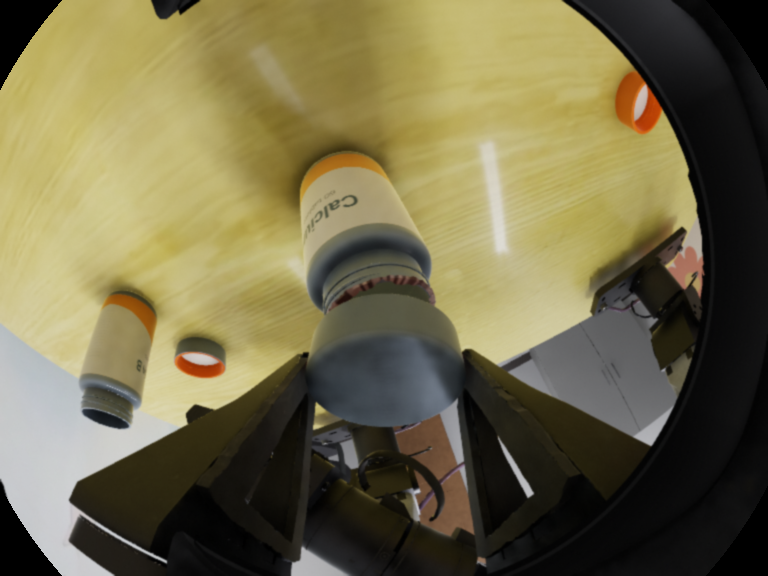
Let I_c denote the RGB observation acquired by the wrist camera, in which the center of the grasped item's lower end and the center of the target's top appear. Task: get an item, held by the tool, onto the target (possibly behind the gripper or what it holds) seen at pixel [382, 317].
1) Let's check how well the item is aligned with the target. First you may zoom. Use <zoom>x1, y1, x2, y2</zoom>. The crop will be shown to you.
<zoom>280, 240, 480, 440</zoom>
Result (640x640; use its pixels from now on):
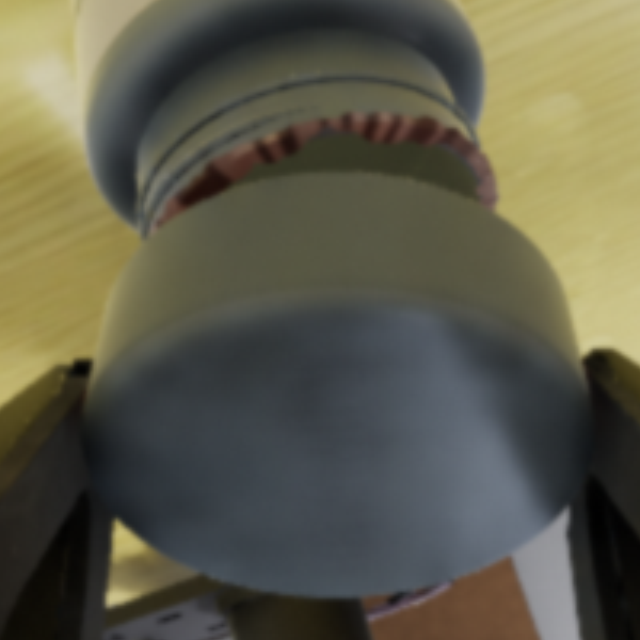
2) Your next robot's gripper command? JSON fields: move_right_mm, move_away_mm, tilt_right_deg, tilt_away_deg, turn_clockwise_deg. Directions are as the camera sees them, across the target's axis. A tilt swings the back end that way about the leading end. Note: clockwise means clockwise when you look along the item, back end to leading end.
{"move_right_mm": 2.6, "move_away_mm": -4.3, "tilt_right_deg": 11, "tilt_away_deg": 16, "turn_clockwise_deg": 0}
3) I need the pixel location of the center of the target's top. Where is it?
(329, 248)
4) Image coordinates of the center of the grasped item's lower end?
(337, 359)
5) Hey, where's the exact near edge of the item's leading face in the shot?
(294, 172)
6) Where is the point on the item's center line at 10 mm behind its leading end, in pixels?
(337, 432)
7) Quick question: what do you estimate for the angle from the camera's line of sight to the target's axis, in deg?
55
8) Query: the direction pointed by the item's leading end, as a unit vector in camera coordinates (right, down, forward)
[0.00, -0.58, 0.82]
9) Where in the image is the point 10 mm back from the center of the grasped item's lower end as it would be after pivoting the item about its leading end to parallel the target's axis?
(361, 440)
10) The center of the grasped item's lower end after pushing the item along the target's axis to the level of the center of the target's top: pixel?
(312, 276)
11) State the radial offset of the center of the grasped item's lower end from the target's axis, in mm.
5.1
